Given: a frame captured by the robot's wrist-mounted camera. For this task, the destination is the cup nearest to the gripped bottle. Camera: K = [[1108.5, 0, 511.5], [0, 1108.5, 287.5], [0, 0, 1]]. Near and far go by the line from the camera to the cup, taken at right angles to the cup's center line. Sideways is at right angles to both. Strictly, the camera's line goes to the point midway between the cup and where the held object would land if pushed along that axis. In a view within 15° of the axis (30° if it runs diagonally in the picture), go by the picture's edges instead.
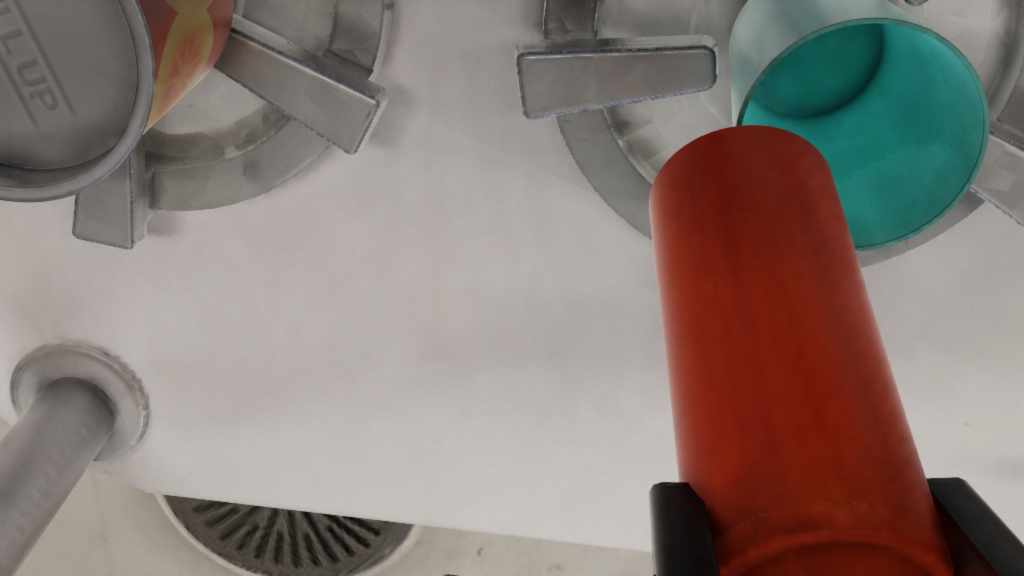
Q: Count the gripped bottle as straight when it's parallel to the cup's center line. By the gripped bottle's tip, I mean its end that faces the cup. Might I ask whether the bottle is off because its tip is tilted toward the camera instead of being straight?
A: Yes
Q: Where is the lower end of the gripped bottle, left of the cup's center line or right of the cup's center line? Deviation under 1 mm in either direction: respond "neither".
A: left
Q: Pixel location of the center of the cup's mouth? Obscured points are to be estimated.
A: (859, 141)
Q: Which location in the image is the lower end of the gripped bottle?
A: (740, 198)
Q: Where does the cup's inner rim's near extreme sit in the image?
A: (820, 34)
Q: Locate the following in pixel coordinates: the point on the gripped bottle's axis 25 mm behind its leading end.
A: (759, 290)
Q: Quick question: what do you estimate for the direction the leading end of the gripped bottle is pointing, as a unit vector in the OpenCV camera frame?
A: [0.01, -0.70, 0.72]
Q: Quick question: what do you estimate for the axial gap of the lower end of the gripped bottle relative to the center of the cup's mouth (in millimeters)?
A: 9.3
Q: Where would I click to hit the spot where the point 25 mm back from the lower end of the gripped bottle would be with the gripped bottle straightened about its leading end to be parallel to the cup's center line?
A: (754, 257)
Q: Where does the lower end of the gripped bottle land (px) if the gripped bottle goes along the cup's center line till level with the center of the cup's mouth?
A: (735, 179)
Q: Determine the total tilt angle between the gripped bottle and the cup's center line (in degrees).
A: 17
